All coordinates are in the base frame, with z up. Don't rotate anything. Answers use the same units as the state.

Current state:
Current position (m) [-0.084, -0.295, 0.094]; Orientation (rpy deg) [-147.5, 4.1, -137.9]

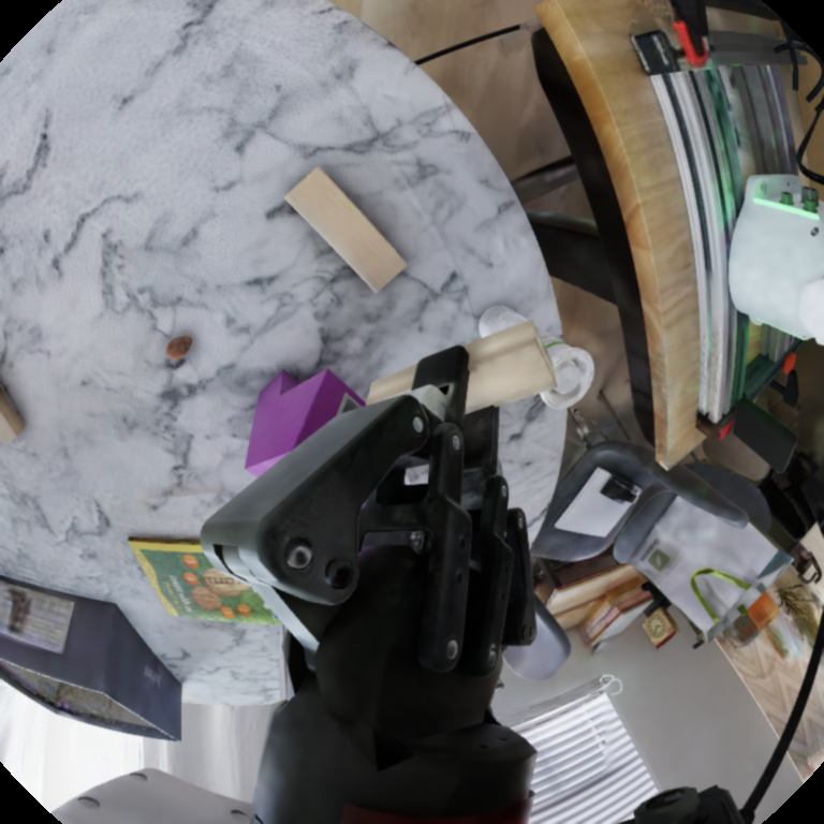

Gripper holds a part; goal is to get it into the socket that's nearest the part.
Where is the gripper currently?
[-0.084, -0.295, 0.094]
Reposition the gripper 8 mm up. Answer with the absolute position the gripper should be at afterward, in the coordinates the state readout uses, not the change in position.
[-0.084, -0.295, 0.102]
